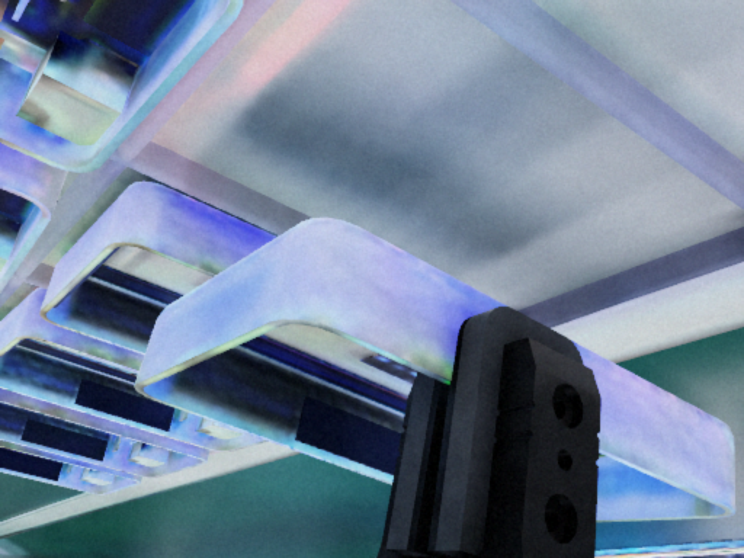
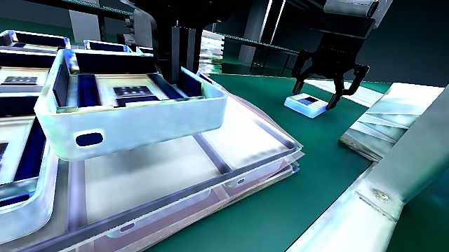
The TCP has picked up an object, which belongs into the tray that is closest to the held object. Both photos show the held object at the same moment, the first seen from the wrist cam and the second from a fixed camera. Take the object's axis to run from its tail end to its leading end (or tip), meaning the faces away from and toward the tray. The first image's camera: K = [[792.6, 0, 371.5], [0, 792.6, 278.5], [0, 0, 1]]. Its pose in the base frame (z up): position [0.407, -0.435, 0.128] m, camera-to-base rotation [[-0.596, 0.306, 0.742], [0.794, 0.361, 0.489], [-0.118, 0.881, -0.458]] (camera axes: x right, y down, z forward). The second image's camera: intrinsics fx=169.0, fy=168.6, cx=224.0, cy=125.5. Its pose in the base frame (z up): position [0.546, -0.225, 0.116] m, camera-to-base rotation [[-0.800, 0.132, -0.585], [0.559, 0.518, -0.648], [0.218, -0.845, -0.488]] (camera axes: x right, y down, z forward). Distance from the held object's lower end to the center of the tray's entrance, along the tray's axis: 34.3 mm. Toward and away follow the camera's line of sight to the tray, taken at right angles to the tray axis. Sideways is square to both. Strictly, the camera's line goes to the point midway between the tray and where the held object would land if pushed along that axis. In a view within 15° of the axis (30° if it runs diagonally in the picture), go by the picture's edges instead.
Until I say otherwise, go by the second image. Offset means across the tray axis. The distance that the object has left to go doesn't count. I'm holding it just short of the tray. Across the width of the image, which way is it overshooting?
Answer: To the left.

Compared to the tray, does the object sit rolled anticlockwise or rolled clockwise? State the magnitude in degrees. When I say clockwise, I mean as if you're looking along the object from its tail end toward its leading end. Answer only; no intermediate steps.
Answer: 0.6 degrees anticlockwise

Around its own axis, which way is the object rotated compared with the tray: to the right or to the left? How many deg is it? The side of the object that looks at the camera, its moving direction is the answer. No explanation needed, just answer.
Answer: 0.6 degrees right

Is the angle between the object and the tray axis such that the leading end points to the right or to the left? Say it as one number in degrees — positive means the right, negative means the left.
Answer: +3.4

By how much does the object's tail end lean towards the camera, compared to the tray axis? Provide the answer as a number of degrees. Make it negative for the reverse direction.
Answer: -2.0

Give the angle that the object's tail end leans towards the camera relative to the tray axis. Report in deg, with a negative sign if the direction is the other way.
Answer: -2.0

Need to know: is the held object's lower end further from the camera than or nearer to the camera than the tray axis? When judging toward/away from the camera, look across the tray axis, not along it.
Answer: Nearer
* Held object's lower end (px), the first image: (447, 366)
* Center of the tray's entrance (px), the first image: (456, 201)
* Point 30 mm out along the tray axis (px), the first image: (446, 326)
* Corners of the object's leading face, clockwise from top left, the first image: (157, 307), (325, 200), (742, 425), (513, 455)
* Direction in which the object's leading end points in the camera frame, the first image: [0.18, -0.88, 0.44]
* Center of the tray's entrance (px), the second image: (145, 134)
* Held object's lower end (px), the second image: (135, 98)
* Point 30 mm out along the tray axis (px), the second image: (145, 99)
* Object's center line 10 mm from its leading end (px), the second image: (133, 83)
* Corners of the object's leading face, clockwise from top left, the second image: (69, 75), (161, 75), (225, 129), (57, 169)
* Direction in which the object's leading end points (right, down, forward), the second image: [-0.15, 0.86, 0.49]
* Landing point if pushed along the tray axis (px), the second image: (137, 141)
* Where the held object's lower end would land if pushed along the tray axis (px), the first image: (459, 226)

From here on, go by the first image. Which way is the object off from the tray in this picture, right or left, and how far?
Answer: Right, 1.0 mm

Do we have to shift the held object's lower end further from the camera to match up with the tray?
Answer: No

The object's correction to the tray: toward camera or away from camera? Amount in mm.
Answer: Toward camera, 10.3 mm.

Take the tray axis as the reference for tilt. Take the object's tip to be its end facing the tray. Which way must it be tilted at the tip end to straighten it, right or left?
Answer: left

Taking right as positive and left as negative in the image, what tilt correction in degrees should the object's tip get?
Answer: -3.9°
